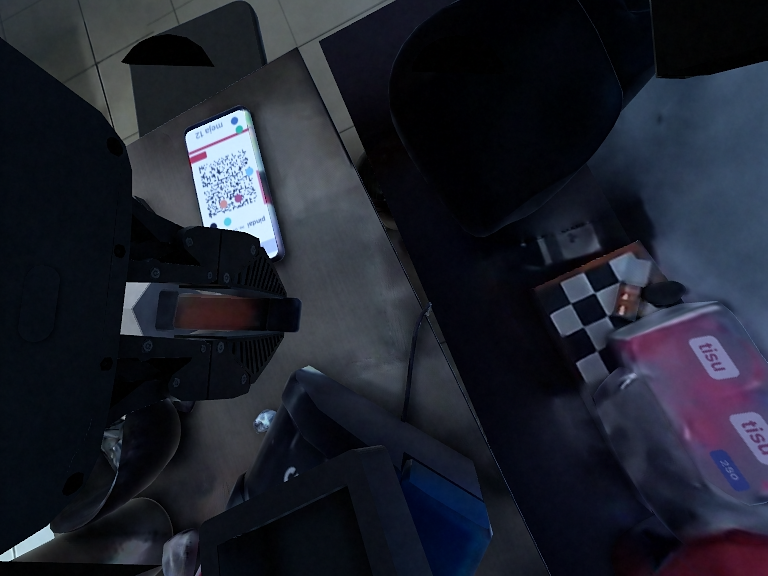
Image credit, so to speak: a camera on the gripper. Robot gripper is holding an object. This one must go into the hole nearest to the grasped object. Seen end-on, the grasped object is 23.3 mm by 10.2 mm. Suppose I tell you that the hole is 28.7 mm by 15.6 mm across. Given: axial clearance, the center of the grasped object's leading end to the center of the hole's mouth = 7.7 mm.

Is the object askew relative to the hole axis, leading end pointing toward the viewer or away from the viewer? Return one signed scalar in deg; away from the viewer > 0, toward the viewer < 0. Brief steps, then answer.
Leading end at (177, 310)
50 mm back along its center line: (251, 313)
If it were straight, that would be at (246, 314)
The difference has a component of 5.7 px away from the viewer
At about 0.93 px/mm, that's 5.7 / 0.93 = 6.1 mm
Its tail end leans asin(6.1 / 50) = 7° that way, so its leading end points toward the viewer
=> -7

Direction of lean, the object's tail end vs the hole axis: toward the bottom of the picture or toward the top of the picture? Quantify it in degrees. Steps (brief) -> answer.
Leading end at (177, 310)
50 mm back along its center line: (251, 313)
If it were straight, that would be at (246, 314)
The difference has a component of 1.0 px toward the top of the picture
At about 1.57 px/mm, that's 1.0 / 1.57 = 0.6 mm
Its tail end leans asin(0.6 / 50) = 1° that way, so its leading end points toward the bottom of the picture
=> 1° up

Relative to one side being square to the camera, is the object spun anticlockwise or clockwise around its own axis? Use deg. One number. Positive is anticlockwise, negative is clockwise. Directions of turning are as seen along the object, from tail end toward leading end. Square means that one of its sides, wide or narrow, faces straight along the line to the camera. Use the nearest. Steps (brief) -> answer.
Across its leading end, its midline runs from (174, 328) to (181, 294)
Square to the camera, that would run from (176, 328) to (179, 294)
So it's rolled about 8° clockwise
=> -8

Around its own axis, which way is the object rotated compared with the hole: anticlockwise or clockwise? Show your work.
Across its leading end, its midline runs from (174, 328) to (181, 294)
Matched to the hole, that would run from (176, 328) to (179, 294)
So it's rolled about 7° clockwise
=> clockwise

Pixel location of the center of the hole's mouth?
(167, 310)

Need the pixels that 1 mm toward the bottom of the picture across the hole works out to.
1.5

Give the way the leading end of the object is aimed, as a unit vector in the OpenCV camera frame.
[-1.00, -0.03, 0.05]

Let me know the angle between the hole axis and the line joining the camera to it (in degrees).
45

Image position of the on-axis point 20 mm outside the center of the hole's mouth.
(194, 311)

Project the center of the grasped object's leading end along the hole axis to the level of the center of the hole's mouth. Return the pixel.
(167, 310)
